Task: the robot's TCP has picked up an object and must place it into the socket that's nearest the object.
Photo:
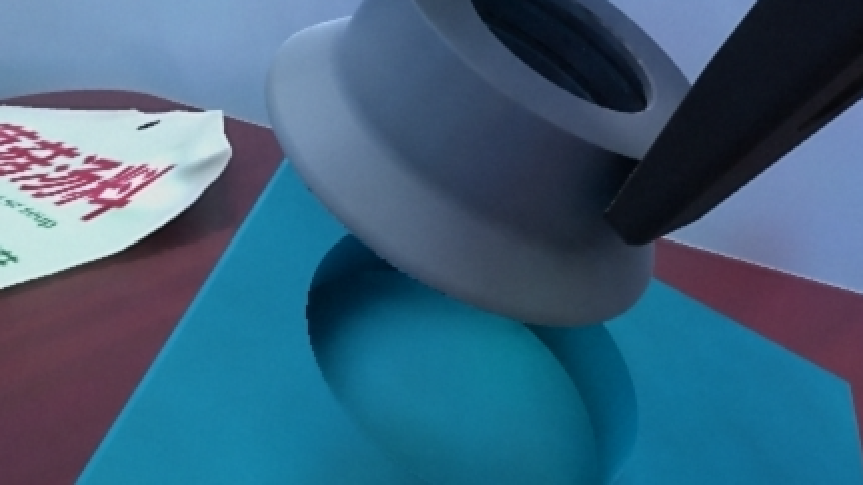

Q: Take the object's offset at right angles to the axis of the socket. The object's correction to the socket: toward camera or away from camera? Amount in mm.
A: Away from camera, 15.8 mm.
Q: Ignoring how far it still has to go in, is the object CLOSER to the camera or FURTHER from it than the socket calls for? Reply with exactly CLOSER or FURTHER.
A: CLOSER
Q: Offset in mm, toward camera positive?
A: 15.8 mm
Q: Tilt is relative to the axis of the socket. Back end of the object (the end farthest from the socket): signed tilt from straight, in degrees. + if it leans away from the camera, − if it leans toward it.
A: 2°
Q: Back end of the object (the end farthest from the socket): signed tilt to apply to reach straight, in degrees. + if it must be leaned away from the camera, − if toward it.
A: -2°
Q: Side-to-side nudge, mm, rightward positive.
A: 11.8 mm
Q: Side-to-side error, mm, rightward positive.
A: -11.8 mm
